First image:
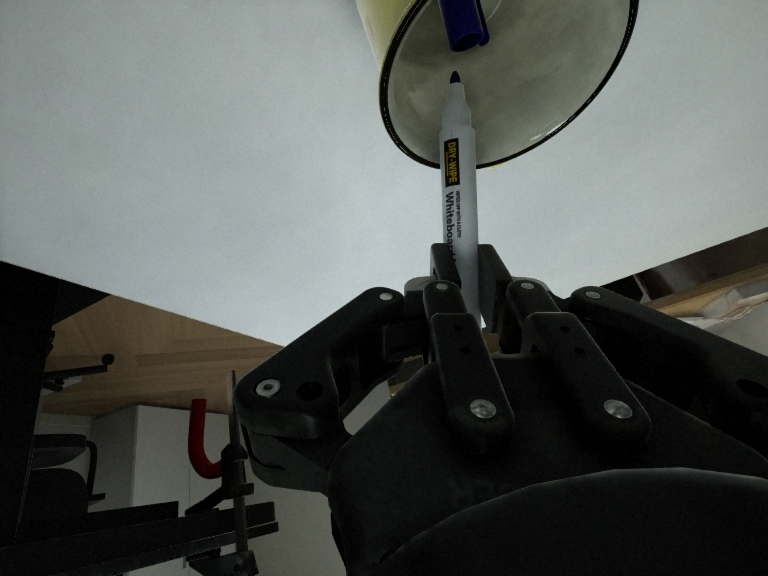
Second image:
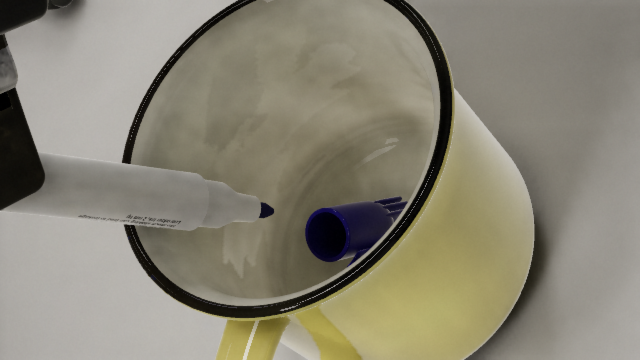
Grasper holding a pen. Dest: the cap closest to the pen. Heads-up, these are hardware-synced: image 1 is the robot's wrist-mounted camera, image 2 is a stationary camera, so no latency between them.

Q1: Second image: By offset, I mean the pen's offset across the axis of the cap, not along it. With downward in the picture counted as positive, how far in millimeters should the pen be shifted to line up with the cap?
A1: +9.5 mm
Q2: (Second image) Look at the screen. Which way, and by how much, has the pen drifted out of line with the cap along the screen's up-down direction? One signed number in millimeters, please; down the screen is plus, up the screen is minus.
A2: -9.5 mm
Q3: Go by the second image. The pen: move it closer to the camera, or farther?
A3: Closer
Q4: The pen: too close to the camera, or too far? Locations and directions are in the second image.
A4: Too far
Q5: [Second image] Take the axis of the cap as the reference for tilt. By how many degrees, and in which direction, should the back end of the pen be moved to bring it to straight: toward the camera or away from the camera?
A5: 10°, toward the camera
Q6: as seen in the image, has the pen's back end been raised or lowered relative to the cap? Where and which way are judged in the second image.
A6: it's been raised.
